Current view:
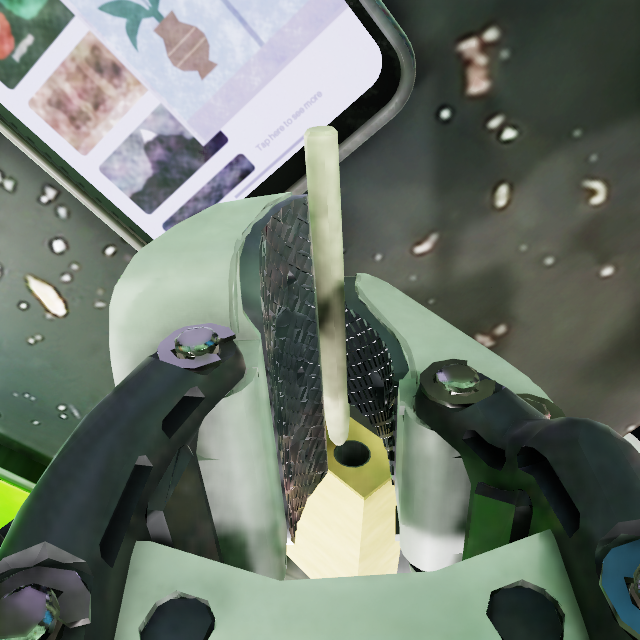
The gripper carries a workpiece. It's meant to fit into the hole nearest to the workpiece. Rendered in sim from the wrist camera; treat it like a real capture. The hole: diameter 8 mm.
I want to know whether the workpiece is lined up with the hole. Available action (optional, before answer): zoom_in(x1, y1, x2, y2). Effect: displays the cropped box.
zoom_in(280, 310, 470, 500)
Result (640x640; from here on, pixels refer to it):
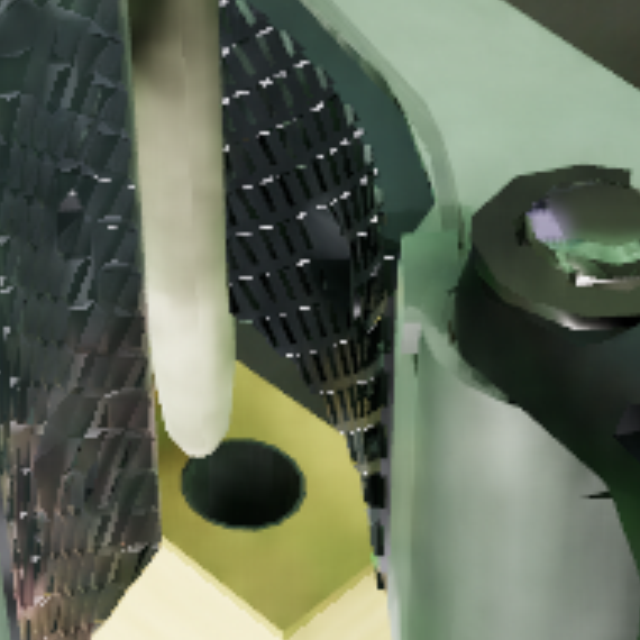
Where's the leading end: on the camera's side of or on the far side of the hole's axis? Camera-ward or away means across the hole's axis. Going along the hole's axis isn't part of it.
far side
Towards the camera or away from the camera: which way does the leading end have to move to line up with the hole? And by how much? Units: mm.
towards, 1 mm
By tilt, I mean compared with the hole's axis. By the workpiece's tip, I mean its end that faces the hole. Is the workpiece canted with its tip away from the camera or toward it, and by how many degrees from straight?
Tip toward the camera, 2.1°
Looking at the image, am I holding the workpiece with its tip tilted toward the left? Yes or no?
No
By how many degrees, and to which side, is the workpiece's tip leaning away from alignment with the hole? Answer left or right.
4.9 degrees, right
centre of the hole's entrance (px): x=243, y=483
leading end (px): x=199, y=446
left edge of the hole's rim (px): x=184, y=479
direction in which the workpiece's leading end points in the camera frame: [0.06, 0.86, 0.51]
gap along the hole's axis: 2 mm
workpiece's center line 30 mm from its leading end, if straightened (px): x=216, y=92
